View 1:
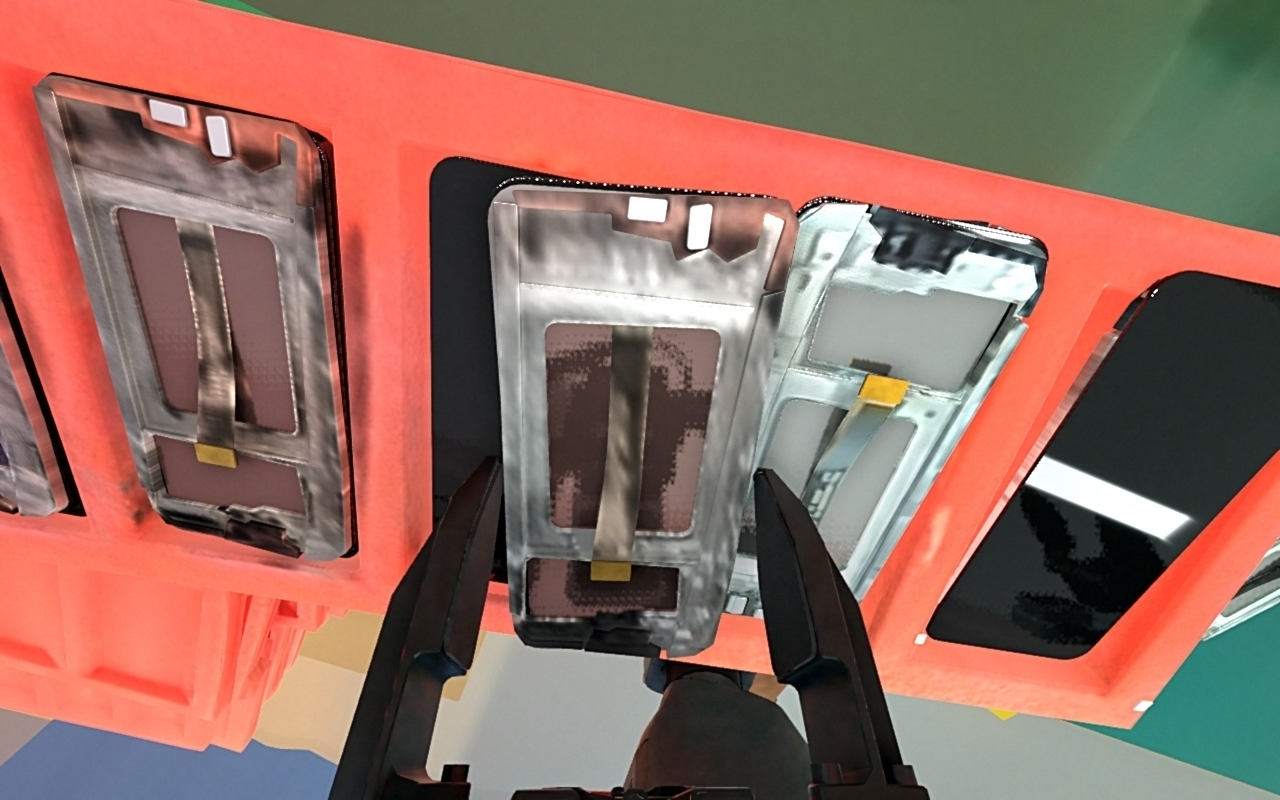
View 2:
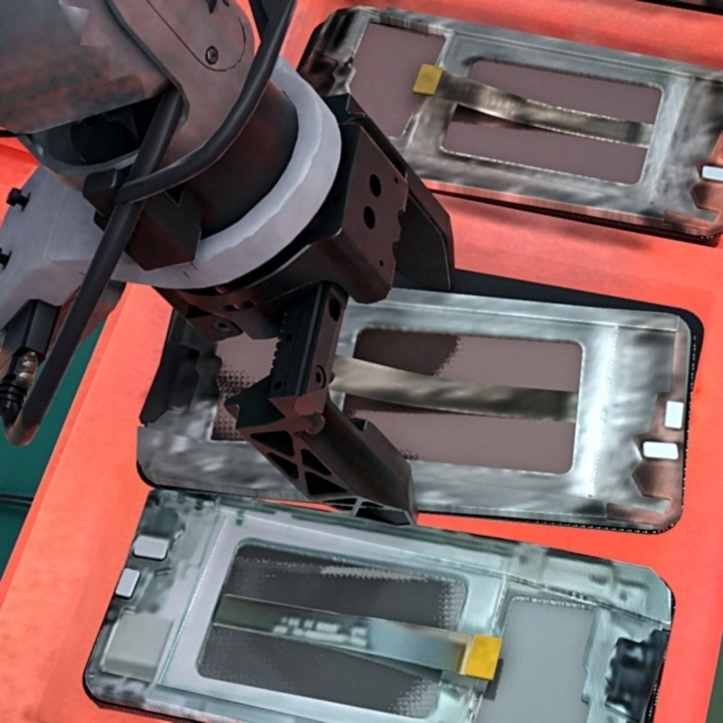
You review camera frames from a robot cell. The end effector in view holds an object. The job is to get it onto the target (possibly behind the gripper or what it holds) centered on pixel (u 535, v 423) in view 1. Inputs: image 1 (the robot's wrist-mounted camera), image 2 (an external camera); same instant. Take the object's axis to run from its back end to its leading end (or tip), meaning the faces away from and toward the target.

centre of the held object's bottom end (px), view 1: [627, 471]
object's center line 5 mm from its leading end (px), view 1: [627, 481]
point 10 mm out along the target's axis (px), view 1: [528, 437]
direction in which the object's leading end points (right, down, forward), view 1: [-0.03, -0.45, 0.89]
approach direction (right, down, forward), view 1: [0.04, -0.42, 0.90]
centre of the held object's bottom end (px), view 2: [417, 402]
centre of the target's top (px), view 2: [437, 357]
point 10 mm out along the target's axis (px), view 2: [436, 338]
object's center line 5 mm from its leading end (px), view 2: [416, 393]
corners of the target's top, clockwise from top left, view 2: [233, 227], [710, 311], [668, 505], [161, 404]
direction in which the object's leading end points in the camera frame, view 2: [0.09, 0.53, 0.84]
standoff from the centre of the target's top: 2.35 cm
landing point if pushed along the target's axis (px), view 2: [419, 446]
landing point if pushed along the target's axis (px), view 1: [632, 433]
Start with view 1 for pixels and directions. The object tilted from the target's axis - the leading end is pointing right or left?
left
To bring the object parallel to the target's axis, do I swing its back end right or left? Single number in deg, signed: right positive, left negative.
-5
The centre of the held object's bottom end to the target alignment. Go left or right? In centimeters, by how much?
left, 3.30 cm
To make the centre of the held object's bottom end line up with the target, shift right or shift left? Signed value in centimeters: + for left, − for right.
3.30
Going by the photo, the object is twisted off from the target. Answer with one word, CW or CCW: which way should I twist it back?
CW
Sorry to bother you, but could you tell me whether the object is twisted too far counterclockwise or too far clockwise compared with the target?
Counterclockwise
